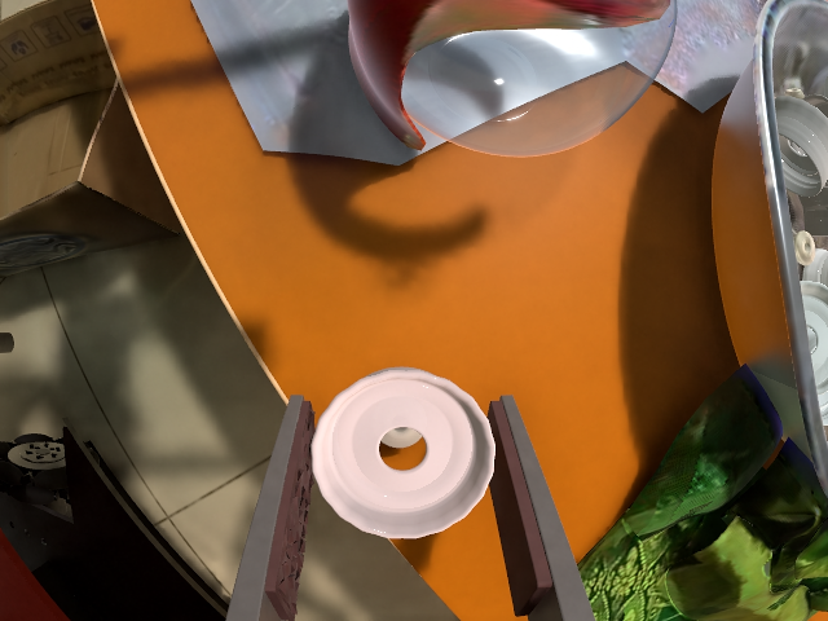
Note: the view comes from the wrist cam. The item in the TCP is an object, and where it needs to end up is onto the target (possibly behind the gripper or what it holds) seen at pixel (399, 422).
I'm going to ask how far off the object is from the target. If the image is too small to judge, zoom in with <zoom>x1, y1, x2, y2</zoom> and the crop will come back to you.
<zoom>300, 340, 500, 540</zoom>
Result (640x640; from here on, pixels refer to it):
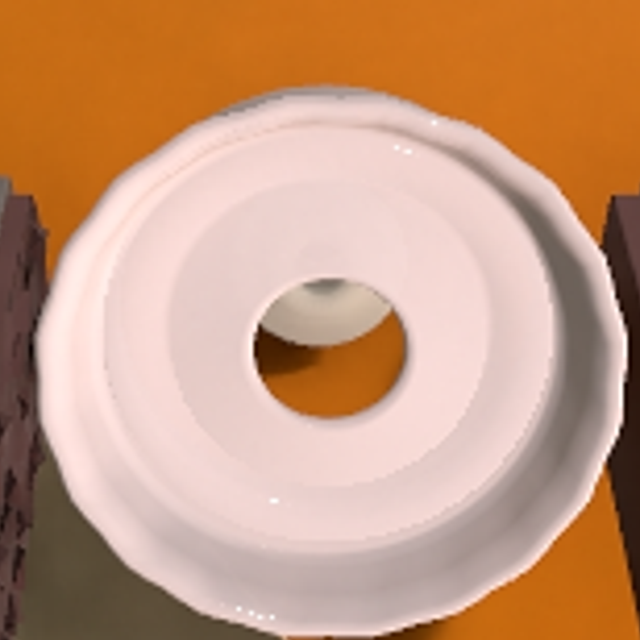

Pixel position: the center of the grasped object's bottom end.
(325, 300)

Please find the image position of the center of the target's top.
(319, 264)

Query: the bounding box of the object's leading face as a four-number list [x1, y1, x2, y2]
[107, 85, 542, 494]

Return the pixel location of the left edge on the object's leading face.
(106, 298)

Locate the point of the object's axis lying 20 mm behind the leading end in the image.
(331, 376)

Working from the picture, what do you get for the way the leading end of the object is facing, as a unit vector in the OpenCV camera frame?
[-0.05, -0.02, 1.00]

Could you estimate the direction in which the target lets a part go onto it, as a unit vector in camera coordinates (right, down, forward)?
[-0.05, 0.03, 1.00]

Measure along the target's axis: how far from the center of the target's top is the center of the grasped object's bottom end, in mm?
Can't tell exactly from nearly end-on: about 0 to 6 mm. A side view would help.

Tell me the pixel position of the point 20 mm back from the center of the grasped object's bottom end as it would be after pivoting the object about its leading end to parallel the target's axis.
(330, 365)

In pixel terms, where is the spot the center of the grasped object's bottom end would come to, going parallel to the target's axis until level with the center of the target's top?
(324, 296)

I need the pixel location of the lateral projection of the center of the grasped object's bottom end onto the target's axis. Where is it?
(319, 267)

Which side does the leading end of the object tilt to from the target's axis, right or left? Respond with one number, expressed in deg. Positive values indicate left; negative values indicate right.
0

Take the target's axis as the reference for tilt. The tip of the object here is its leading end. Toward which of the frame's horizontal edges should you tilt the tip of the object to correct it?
Toward the bottom edge

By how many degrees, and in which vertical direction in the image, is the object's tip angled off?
3° up

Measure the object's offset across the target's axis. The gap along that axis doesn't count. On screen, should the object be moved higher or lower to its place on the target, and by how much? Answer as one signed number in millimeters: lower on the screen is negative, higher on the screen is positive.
+3 mm

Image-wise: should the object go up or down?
Up
